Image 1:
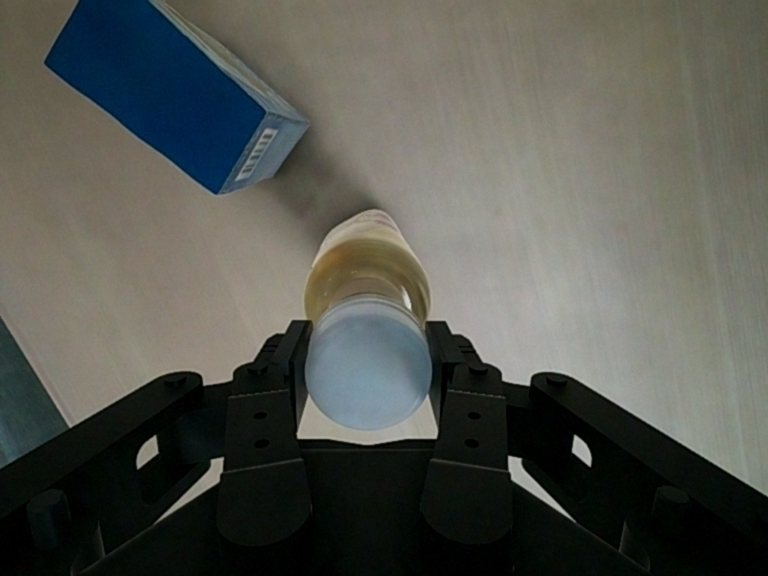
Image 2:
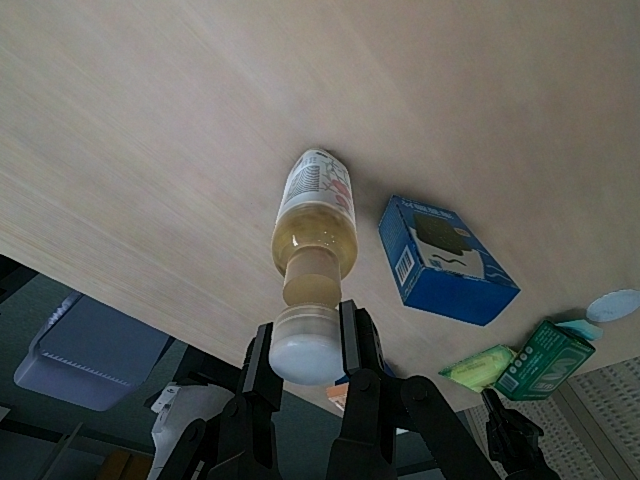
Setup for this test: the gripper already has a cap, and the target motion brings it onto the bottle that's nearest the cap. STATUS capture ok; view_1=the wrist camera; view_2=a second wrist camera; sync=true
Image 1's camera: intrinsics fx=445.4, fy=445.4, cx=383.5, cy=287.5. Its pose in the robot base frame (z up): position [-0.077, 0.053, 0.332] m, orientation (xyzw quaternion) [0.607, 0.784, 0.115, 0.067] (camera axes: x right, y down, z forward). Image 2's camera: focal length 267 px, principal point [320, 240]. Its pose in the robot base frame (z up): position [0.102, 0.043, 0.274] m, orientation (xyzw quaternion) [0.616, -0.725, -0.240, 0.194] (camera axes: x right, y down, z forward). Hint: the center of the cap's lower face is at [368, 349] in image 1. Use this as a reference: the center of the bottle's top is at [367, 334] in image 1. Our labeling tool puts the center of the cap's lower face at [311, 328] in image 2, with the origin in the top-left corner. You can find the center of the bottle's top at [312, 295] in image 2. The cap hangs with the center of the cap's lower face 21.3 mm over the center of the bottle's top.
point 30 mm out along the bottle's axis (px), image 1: [367, 366]
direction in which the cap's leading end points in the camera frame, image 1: [-0.04, -0.29, 0.96]
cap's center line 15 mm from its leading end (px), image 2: [310, 354]
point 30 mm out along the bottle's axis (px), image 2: [309, 340]
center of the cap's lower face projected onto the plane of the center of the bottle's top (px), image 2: [313, 298]
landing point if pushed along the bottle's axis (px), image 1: [368, 328]
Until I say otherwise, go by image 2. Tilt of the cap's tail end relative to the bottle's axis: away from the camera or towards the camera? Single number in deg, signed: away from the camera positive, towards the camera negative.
-1
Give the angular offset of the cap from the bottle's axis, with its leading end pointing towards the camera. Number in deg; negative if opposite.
-1
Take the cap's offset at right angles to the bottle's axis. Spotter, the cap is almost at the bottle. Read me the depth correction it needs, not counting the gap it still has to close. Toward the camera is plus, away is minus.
+2 mm
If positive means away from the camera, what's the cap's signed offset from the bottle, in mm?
+2 mm
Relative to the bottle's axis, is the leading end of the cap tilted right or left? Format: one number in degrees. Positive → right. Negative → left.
1
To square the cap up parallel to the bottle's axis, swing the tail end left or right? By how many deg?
1° right
